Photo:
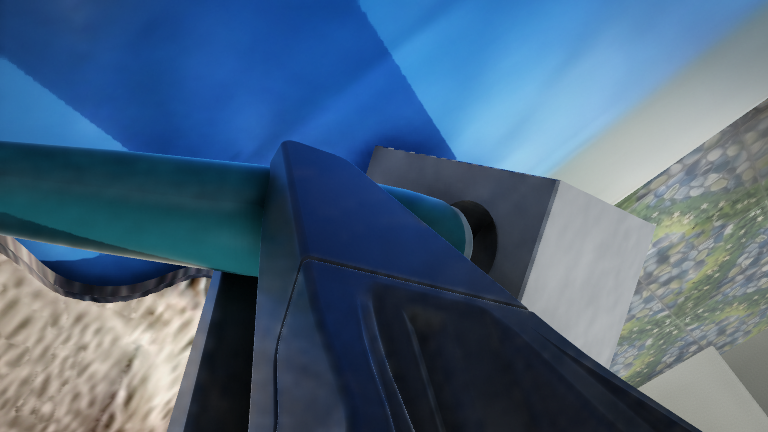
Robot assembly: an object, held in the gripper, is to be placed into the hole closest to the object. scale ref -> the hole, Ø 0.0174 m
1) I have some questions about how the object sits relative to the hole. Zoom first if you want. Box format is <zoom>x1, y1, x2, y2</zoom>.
<zoom>110, 0, 530, 420</zoom>
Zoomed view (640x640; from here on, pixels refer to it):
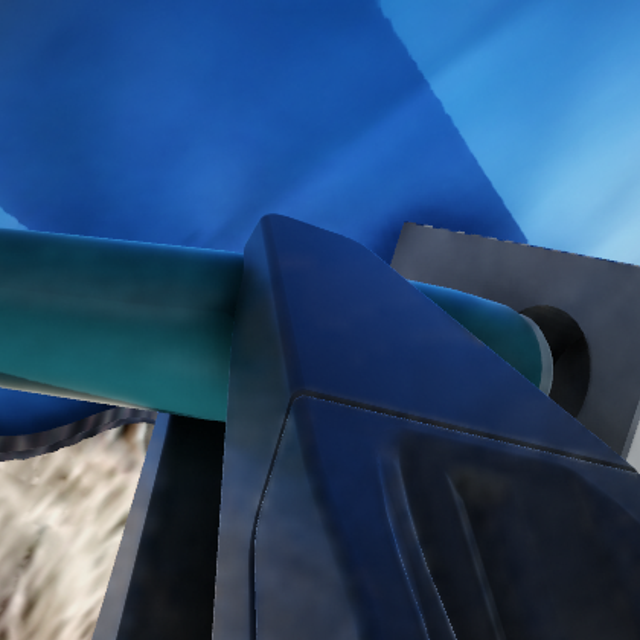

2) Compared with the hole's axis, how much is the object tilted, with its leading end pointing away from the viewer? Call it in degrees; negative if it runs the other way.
-2

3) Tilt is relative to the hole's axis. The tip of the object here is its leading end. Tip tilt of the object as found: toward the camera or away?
As found, the tip is tilted 2° toward the camera.

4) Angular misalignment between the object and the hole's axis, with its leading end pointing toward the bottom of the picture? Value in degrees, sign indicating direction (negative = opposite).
-7
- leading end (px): (520, 374)
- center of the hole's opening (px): (529, 378)
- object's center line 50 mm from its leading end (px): (75, 316)
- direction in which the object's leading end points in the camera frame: [0.80, 0.12, 0.59]
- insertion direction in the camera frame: [0.74, 0.23, 0.63]
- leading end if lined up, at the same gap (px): (519, 375)
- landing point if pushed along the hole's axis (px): (530, 377)
